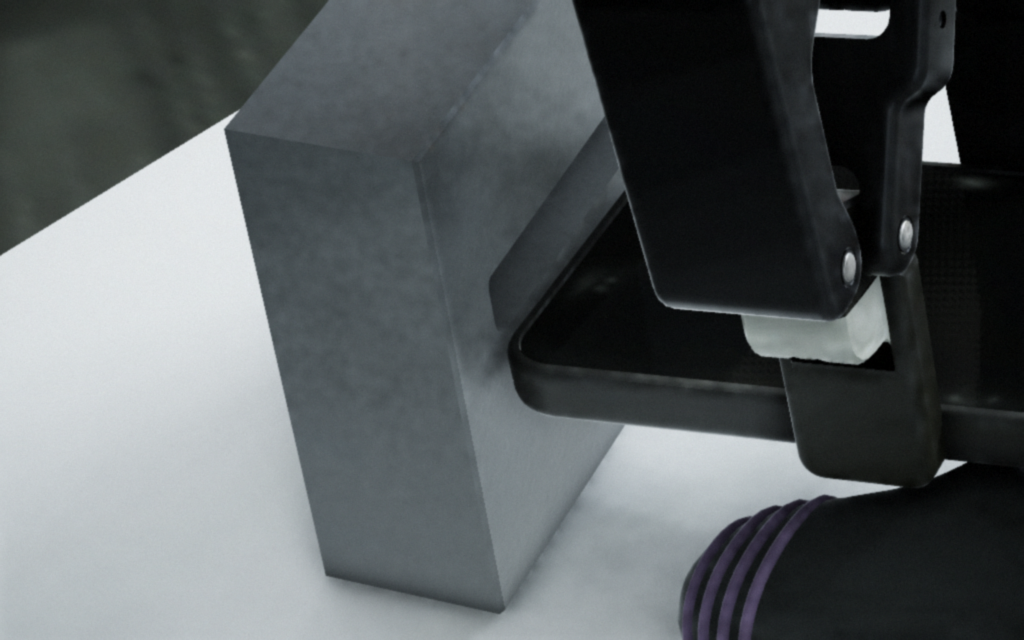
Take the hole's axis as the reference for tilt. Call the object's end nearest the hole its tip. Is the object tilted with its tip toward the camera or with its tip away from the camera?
It's tilted 3° with its tip away from the camera.
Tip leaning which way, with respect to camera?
Away from the camera.
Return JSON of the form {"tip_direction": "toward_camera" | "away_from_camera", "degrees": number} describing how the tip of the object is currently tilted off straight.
{"tip_direction": "away_from_camera", "degrees": 3}
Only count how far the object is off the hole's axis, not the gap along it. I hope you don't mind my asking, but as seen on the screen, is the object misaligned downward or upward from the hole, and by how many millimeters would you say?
Downward, 15 mm
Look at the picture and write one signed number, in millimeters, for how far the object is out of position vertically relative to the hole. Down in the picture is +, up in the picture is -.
+15 mm
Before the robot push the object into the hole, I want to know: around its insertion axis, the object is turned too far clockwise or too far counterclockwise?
Too far clockwise
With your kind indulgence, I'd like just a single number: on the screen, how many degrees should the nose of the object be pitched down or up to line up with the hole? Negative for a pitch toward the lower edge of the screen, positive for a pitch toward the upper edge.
+5°
